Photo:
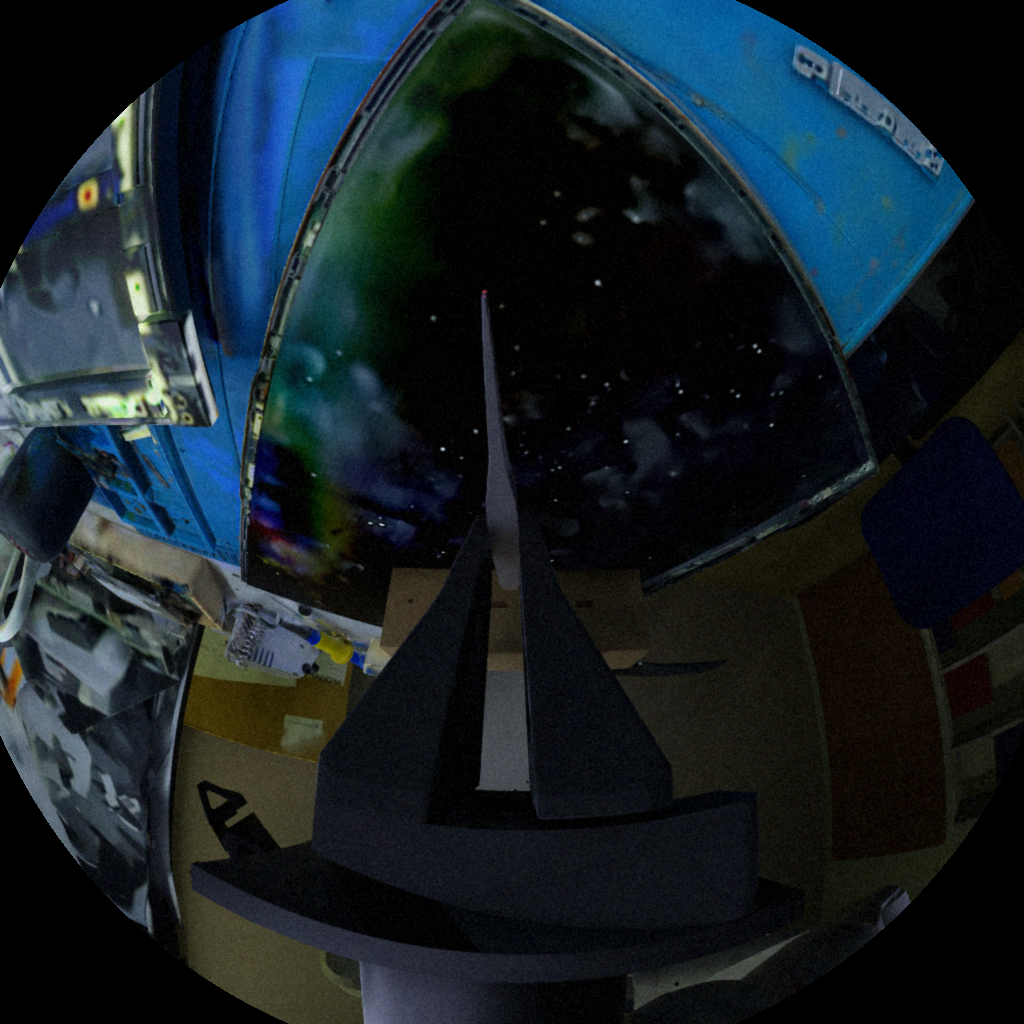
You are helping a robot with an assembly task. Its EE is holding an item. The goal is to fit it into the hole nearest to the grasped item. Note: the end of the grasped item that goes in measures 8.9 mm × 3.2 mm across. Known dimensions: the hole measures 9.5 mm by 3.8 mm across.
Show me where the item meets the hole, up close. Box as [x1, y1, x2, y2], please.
[440, 510, 560, 630]
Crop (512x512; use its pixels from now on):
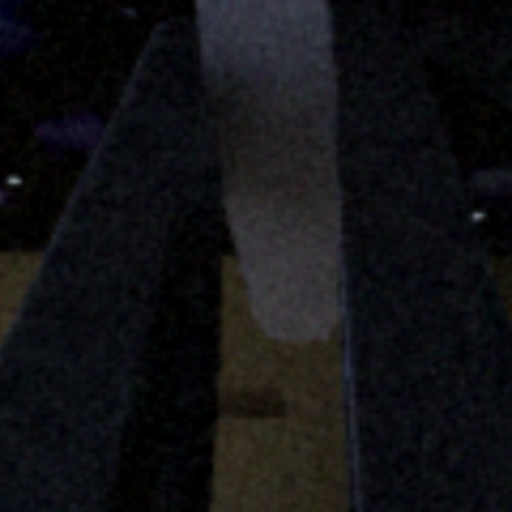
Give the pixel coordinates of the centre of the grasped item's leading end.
x=299, y=328
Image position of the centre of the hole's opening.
x=241, y=401
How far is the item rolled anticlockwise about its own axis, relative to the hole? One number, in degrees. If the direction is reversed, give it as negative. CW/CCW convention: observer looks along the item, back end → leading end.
0
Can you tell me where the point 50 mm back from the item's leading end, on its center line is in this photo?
x=275, y=90
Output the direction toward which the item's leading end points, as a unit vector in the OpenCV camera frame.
[0.03, 0.49, 0.87]
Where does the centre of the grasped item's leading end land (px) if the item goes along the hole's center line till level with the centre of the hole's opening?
x=303, y=421
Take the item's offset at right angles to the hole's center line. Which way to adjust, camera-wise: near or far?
Far.
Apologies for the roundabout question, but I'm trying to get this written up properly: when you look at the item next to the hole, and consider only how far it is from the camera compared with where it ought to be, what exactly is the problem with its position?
It's too close to the camera
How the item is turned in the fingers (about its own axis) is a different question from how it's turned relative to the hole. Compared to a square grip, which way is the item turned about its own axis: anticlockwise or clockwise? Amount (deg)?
0°
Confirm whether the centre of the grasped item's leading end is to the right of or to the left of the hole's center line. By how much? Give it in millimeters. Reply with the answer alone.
right, 6.5 mm
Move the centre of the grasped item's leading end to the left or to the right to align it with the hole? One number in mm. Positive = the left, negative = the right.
6.5
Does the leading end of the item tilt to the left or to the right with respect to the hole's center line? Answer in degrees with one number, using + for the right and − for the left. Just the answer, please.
1
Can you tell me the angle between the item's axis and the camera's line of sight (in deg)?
19°
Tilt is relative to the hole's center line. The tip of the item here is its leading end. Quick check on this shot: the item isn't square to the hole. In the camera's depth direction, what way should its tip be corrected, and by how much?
Toward the camera, 6°
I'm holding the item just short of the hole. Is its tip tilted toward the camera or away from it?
Away from the camera.
